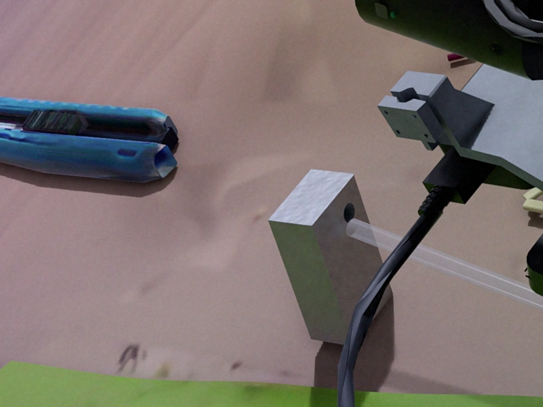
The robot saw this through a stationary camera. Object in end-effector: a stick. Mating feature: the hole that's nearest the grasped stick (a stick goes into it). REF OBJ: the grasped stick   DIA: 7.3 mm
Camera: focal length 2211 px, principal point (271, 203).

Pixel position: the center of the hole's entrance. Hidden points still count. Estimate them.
(349, 212)
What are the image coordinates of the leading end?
(351, 227)
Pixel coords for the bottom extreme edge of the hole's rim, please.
(347, 222)
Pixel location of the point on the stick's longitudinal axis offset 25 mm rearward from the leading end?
(400, 246)
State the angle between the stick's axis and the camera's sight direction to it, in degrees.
56
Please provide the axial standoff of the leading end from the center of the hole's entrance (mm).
3.4
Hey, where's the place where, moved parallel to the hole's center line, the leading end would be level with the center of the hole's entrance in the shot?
(344, 226)
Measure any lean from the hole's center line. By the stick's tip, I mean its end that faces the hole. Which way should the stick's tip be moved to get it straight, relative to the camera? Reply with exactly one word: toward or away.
toward
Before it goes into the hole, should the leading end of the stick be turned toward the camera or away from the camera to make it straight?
toward
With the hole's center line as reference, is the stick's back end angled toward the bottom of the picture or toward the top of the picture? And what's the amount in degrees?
11 deg down
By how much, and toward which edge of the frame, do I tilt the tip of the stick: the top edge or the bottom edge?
11° toward the bottom edge
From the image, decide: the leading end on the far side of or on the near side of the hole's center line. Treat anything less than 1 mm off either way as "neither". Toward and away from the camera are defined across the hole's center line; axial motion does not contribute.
Near side
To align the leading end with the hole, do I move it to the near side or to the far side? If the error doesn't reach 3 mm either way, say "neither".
neither
